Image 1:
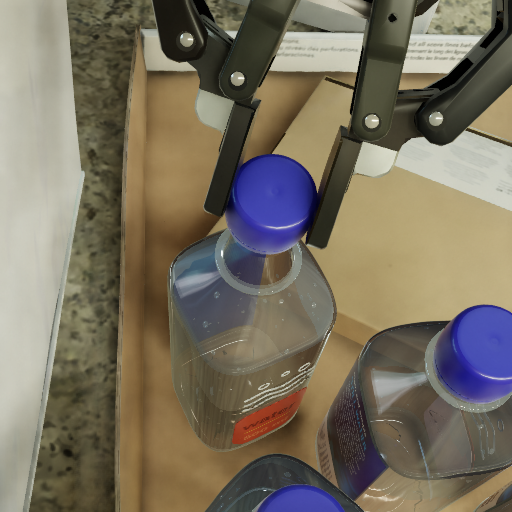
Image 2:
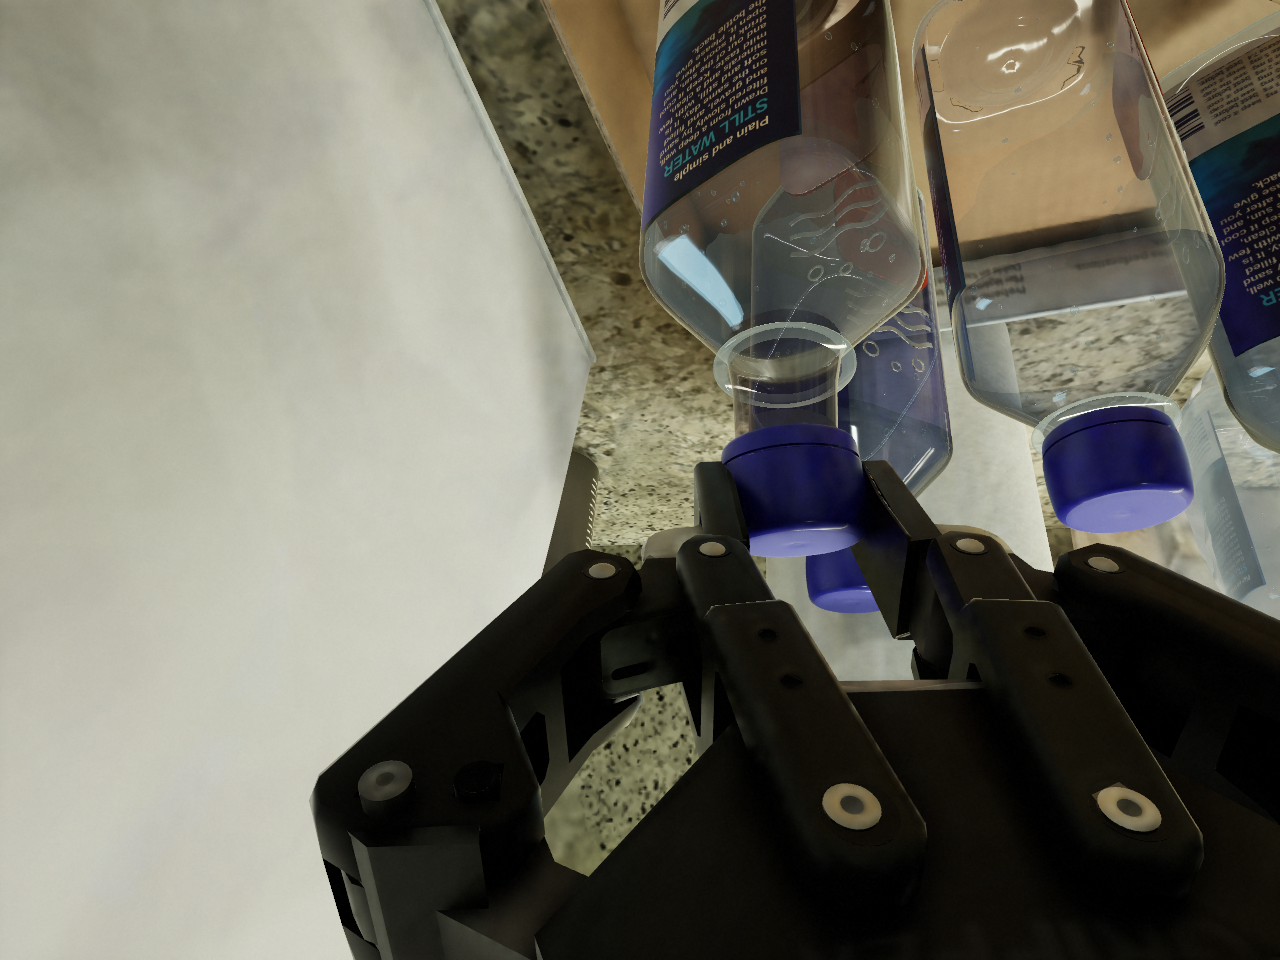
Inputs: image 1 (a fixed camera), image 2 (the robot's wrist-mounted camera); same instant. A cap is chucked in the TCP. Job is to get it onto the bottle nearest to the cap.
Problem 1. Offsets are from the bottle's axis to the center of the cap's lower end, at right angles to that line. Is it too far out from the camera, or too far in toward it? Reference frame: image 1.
Too far out from the camera, 2.7 mm.

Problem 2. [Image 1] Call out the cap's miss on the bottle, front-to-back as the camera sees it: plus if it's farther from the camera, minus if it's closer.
+2.7 mm

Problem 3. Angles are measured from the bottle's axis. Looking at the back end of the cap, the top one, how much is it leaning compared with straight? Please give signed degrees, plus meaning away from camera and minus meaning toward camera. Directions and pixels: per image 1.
-10°

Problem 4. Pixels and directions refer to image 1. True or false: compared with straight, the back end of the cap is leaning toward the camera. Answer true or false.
true

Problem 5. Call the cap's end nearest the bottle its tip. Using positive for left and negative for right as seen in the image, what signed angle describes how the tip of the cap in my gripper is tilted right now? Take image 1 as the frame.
4°
